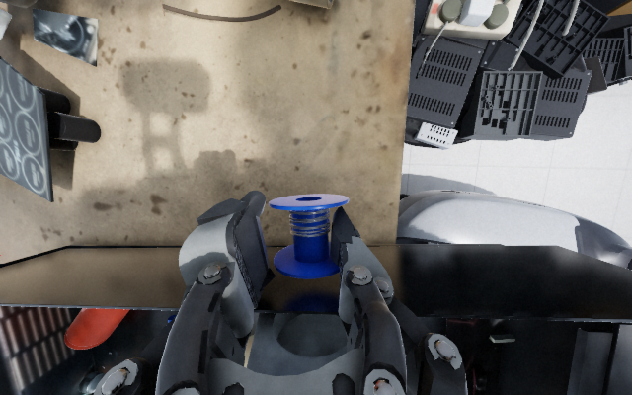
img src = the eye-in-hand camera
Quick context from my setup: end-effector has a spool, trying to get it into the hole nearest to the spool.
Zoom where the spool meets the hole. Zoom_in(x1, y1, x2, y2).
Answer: zoom_in(210, 140, 460, 390)
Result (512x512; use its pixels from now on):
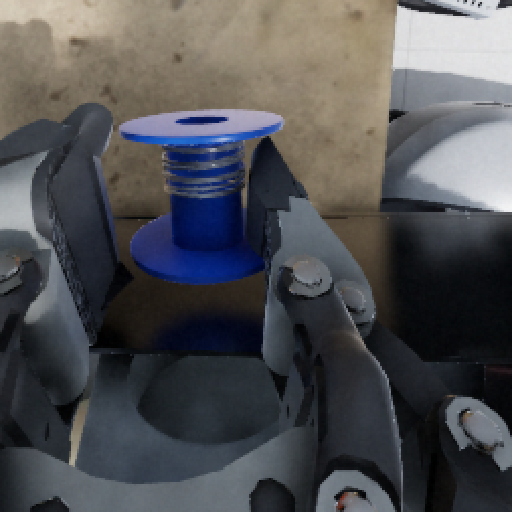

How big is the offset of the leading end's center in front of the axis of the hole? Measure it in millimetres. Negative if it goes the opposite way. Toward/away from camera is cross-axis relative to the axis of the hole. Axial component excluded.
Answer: -9.1

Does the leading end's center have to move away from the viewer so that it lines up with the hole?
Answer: no

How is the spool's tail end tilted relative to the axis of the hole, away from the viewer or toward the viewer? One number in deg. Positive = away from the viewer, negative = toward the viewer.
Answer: -1
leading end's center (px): (208, 240)
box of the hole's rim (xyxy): [127, 309, 299, 444]
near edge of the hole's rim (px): (218, 444)
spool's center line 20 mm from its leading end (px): (205, 178)
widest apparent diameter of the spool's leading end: 156 px
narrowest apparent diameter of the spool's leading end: 74 px
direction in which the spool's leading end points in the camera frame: [0.05, 0.99, 0.15]
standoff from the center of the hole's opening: 34.1 mm
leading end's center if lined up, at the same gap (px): (208, 254)
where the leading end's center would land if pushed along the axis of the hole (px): (213, 340)
